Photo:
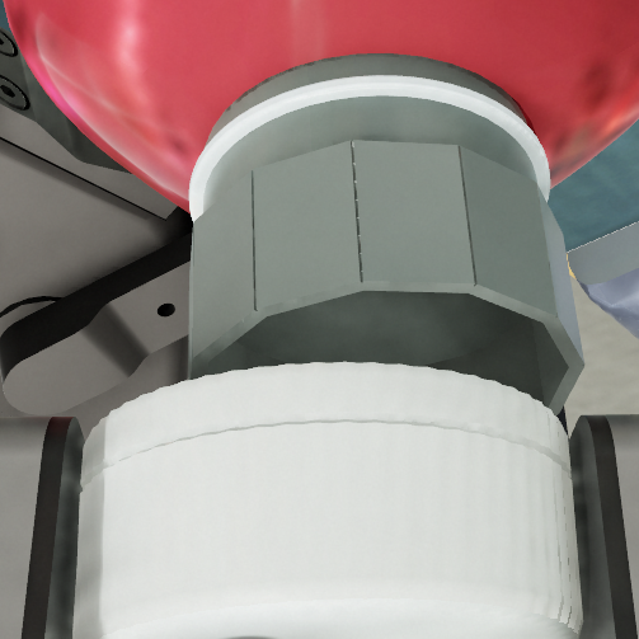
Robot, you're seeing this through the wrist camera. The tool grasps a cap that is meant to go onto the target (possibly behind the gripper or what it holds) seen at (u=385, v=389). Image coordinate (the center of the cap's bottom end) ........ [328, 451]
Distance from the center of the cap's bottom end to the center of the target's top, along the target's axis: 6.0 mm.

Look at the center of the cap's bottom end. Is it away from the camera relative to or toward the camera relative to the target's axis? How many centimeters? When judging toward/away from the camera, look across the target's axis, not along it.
toward, 0.1 cm

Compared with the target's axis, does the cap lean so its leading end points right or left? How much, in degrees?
right, 1 degree

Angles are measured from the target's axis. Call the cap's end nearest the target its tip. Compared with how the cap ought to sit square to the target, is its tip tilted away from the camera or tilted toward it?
Toward it

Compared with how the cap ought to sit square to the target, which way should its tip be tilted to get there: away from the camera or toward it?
Away from the camera

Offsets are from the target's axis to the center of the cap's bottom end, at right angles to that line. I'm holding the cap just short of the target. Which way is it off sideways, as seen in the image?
Left.

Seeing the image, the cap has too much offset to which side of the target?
The left

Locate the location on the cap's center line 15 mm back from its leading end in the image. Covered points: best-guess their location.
[331, 627]

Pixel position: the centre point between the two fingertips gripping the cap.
[330, 516]

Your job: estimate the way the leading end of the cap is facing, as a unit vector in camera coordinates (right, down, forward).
[-0.05, -0.90, 0.43]

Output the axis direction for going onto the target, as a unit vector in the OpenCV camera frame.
[-0.07, -0.84, 0.54]

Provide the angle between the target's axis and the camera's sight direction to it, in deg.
62 degrees

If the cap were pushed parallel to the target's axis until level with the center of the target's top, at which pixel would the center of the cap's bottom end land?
[325, 389]

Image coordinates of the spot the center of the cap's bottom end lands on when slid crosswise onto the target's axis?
[388, 450]

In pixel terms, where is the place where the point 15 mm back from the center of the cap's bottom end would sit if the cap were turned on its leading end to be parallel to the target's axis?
[334, 621]
